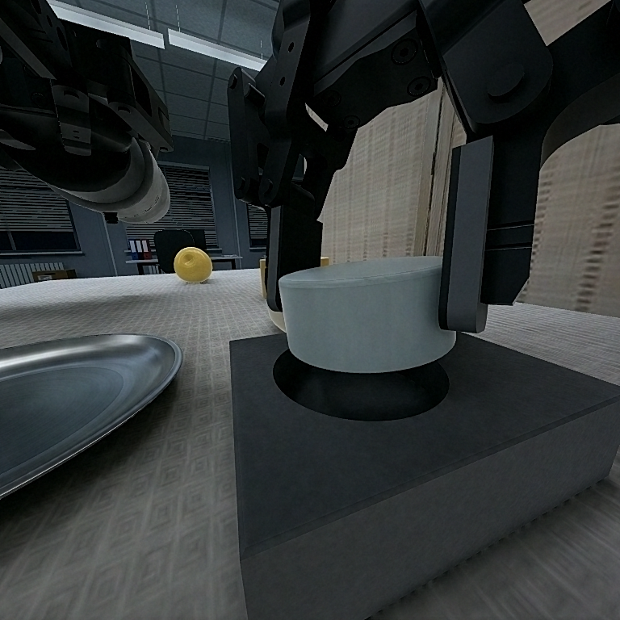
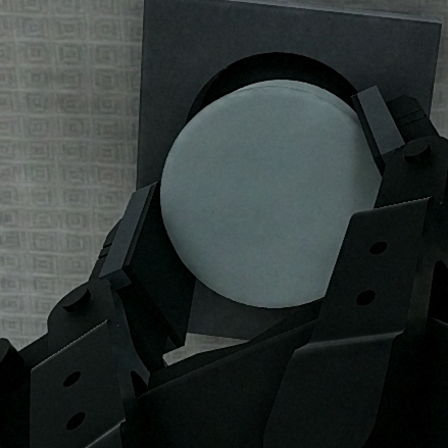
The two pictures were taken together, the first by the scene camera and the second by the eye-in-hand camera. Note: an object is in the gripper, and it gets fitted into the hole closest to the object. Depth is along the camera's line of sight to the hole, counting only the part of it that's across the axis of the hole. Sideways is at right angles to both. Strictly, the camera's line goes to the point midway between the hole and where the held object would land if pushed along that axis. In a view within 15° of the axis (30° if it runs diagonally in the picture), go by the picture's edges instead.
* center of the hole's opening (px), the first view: [355, 363]
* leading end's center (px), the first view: [365, 333]
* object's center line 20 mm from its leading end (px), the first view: [360, 273]
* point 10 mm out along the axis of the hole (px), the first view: [355, 335]
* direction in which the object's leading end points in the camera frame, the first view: [0.13, 0.96, 0.25]
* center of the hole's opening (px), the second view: [279, 149]
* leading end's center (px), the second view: [282, 178]
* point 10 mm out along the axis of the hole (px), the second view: [274, 160]
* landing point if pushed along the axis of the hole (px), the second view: [287, 168]
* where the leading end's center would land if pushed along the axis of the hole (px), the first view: [364, 358]

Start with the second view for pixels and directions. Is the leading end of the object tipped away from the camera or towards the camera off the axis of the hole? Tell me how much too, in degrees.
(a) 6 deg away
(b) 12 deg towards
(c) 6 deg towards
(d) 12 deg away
a

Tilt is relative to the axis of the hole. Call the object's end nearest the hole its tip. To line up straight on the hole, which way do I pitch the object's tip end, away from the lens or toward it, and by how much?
Toward the lens, 6°

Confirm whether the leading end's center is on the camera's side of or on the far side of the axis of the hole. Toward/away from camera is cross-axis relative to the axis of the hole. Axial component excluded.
far side

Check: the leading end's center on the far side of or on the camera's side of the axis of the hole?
far side

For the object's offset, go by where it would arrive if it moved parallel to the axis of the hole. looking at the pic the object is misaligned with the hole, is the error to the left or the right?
to the right

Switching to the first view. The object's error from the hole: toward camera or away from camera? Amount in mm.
Away from camera, 4.7 mm.

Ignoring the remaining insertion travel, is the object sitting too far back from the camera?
Yes.

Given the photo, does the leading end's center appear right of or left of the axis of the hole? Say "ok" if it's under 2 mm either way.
right

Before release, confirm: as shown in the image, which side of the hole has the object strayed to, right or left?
Right
